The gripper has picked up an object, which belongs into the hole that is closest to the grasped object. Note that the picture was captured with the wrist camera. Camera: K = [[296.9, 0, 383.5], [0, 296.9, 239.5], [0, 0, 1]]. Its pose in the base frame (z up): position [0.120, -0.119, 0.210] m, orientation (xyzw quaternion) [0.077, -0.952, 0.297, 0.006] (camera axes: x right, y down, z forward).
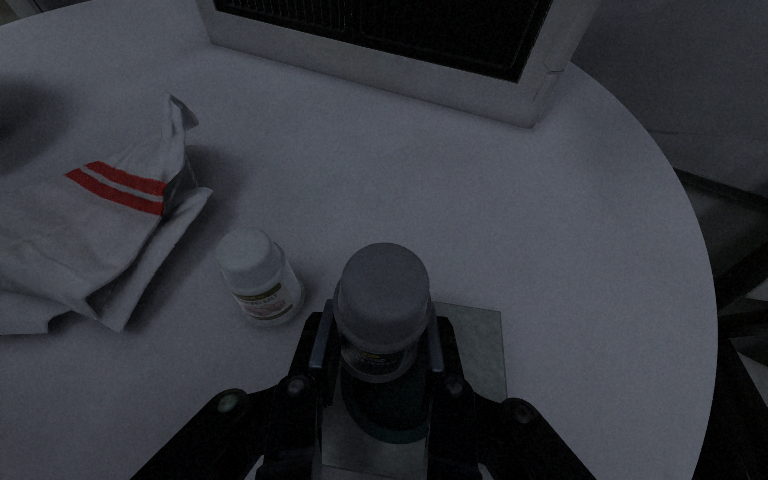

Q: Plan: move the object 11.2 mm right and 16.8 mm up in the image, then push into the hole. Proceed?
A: No. That move goes the wrong way. Move the object 11.2 mm right and 16.8 mm down in the image. Then slide it straight in.

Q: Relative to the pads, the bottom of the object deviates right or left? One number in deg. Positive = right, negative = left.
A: -3

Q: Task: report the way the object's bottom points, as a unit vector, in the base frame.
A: [0.01, -0.01, -1.00]

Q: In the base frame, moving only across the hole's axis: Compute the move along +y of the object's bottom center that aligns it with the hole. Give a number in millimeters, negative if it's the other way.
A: 15.1

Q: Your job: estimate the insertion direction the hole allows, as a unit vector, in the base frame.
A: [0.00, 0.00, -1.00]

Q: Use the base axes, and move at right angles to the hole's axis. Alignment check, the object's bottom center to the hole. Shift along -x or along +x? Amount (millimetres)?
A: -x, 13.5 mm

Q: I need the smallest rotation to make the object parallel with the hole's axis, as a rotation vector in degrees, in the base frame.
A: [1, 0, 0]
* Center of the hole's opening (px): (397, 374)
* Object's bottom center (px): (377, 336)
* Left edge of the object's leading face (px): (333, 335)
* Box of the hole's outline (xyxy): [350, 328, 444, 430]
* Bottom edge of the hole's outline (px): (399, 430)
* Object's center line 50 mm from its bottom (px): (382, 299)

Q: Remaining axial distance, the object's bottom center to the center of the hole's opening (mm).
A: Can't tell exactly from nearly end-on: probably 3 to 21 mm. A side view would settle it.
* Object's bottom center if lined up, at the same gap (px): (399, 371)
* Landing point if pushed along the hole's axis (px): (376, 341)
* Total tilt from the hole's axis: 1°
